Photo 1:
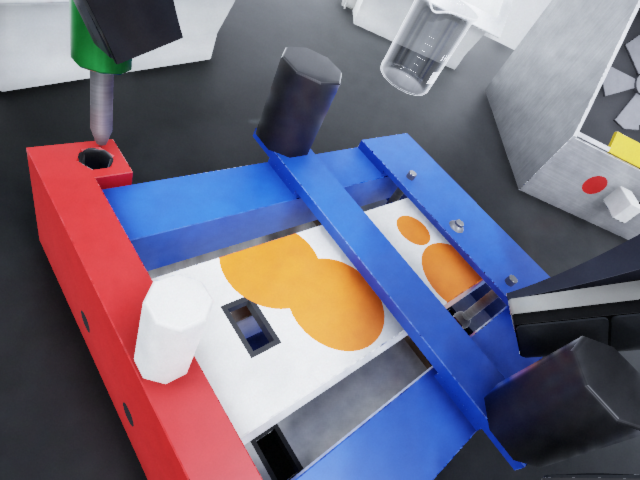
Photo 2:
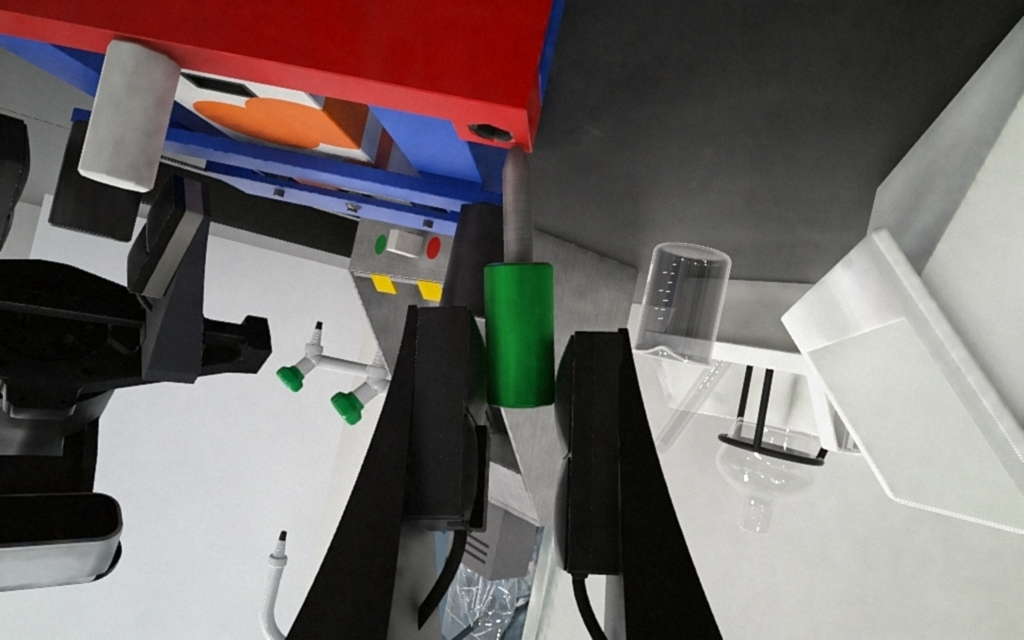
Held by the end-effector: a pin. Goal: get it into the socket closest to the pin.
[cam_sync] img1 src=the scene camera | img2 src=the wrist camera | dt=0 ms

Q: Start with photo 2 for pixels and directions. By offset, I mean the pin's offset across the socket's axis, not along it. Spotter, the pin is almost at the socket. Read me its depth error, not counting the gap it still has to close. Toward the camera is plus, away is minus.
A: -2.5 mm
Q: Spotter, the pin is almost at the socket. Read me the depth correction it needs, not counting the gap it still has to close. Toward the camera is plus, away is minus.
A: +2.5 mm
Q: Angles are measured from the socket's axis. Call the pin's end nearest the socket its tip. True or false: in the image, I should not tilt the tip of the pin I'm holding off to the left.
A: True
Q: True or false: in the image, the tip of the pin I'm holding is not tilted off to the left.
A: False
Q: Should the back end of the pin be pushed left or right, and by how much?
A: Left, 14°
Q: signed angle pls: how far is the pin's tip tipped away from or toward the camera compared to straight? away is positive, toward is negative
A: -2°
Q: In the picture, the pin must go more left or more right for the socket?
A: More left
